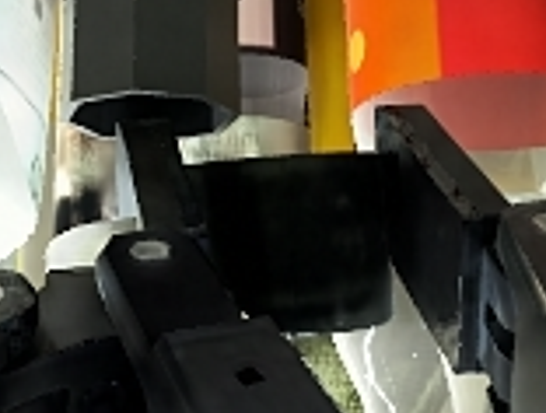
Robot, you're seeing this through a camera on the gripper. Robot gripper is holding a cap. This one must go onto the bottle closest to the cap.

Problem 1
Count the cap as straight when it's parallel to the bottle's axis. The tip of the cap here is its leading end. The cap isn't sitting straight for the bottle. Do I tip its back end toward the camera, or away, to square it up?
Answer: Toward
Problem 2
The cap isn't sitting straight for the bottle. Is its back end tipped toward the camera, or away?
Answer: Away
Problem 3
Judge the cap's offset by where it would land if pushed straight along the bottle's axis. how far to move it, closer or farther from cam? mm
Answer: farther, 3.3 mm
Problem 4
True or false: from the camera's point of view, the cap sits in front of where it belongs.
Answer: True
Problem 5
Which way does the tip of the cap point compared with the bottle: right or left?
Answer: Left
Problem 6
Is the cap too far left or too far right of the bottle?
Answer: right
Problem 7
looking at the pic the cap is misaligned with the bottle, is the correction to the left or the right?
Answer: to the left
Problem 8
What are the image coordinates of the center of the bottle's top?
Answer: x=148, y=118
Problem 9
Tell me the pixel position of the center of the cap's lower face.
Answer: x=265, y=160
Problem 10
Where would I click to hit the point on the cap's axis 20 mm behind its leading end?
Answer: x=279, y=297
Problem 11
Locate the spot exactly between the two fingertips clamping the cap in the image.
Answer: x=270, y=175
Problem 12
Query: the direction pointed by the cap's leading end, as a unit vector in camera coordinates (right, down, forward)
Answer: [-0.08, -0.98, 0.18]
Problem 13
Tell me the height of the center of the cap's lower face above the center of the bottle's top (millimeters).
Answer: 7.6 mm
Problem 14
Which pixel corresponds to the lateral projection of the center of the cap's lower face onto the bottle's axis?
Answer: x=147, y=165
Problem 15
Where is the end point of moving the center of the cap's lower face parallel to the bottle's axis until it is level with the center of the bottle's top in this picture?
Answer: x=264, y=112
